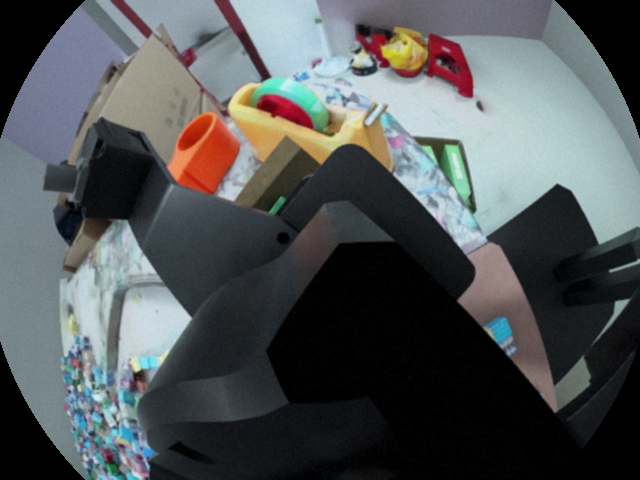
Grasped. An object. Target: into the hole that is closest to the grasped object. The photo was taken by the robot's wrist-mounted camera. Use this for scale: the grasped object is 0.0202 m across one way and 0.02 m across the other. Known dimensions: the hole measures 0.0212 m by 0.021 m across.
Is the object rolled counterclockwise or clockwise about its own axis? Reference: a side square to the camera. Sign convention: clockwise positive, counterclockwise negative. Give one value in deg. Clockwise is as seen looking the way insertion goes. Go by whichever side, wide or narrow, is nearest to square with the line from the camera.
-15
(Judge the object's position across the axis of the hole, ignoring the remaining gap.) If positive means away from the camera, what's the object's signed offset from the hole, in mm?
-3.7 mm
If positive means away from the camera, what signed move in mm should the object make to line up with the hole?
+3.7 mm
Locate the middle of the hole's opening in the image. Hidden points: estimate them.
[279, 208]
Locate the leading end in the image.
[279, 208]
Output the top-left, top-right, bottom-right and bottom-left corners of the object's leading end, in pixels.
[280, 195], [294, 201], [279, 220], [264, 217]
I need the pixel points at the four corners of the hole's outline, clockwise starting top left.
[280, 194], [295, 201], [279, 220], [263, 216]
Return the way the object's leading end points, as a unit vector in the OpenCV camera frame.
[-0.68, -0.66, 0.32]
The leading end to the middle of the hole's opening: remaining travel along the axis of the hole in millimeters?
2.9 mm
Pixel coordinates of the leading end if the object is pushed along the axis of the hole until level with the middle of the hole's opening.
[278, 206]
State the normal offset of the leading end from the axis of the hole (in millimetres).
3.7 mm
